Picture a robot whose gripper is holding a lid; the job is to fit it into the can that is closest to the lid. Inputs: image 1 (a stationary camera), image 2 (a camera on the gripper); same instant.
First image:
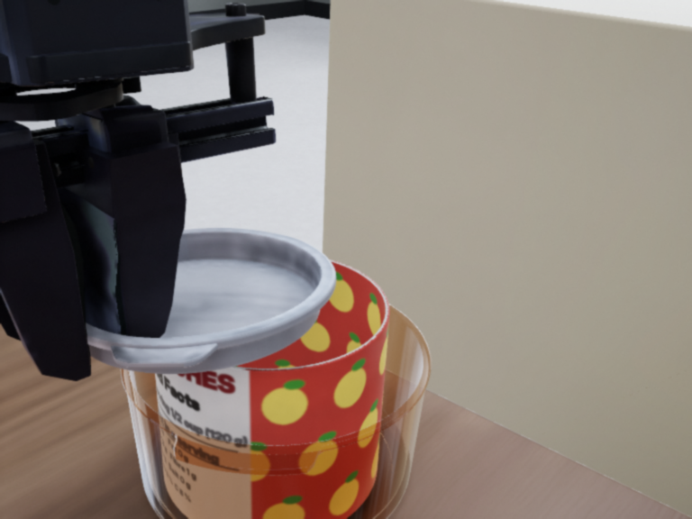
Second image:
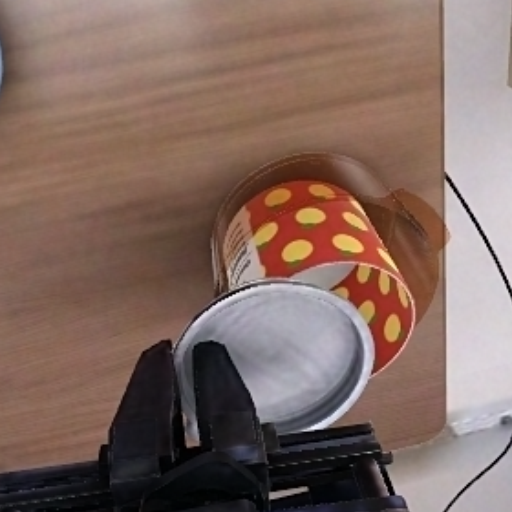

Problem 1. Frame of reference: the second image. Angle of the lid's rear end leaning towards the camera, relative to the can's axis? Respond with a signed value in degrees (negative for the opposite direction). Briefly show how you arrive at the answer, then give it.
If it were straight, the lid would be seen about 46° from end-on
It's seen about 42° from end-on
Its rear end leans 46 - 42 = 4° towards the camera, so its leading end points away from the camera
Answer: 4
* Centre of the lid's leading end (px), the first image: [197, 310]
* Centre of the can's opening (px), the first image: [271, 303]
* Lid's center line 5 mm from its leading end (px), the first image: [195, 292]
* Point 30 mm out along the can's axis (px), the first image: [271, 196]
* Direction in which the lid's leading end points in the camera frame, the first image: [0.01, 0.92, 0.39]
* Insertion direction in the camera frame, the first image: [-0.04, 0.90, 0.44]
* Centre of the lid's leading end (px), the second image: [269, 351]
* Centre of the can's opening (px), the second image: [329, 333]
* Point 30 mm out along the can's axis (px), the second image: [354, 402]
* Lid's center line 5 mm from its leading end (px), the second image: [272, 361]
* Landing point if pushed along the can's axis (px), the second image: [267, 340]
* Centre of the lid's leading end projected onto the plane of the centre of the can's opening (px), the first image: [198, 329]

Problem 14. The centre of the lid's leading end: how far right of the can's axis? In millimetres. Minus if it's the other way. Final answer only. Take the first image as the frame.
-18.4

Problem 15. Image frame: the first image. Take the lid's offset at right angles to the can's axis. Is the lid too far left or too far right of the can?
left
